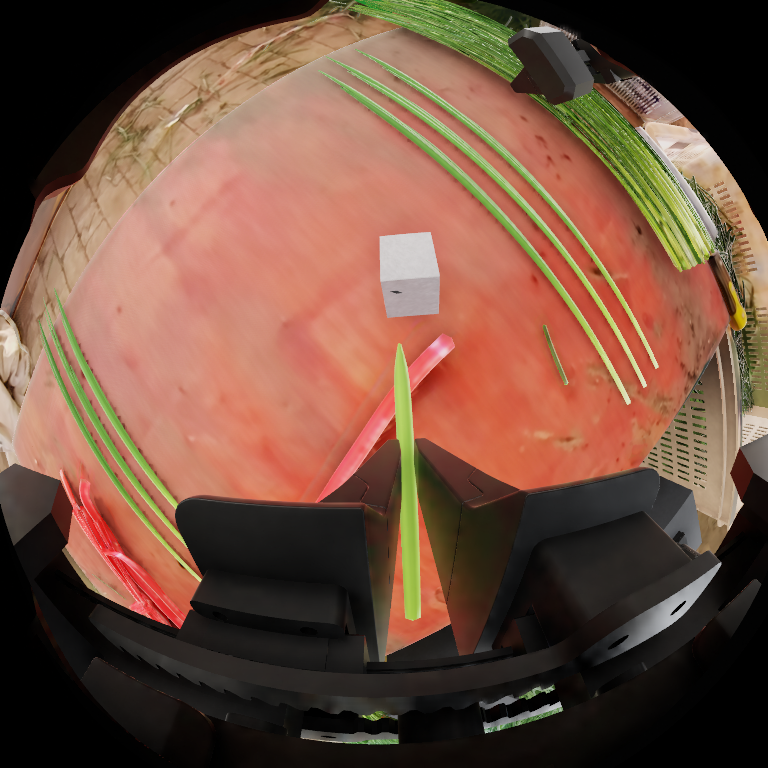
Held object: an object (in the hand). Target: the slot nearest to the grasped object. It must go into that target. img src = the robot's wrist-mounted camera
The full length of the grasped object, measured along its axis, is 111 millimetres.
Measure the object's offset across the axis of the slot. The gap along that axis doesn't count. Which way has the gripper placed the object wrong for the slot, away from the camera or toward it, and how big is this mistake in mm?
Toward the camera, 2.1 mm.
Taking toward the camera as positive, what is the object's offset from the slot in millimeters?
2.1 mm
